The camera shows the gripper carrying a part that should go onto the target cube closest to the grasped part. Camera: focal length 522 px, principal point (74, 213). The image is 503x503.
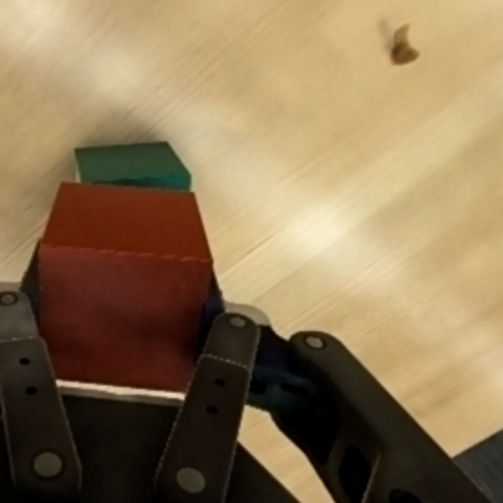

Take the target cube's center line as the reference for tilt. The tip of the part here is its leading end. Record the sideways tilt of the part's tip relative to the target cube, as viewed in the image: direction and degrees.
Right, 8.6°
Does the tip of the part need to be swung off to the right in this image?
No.
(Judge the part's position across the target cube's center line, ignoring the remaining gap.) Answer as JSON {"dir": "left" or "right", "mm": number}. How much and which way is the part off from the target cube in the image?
{"dir": "left", "mm": 7.8}
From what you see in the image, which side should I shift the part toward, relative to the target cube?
The right
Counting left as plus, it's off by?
7.8 mm
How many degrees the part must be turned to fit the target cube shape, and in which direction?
5.6° counterclockwise
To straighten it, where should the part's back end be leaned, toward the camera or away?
It should be leaned away from the camera.
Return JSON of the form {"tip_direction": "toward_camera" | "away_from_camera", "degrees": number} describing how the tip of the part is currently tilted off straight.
{"tip_direction": "away_from_camera", "degrees": 3.0}
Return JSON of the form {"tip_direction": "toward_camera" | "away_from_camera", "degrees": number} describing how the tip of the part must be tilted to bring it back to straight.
{"tip_direction": "toward_camera", "degrees": 3.0}
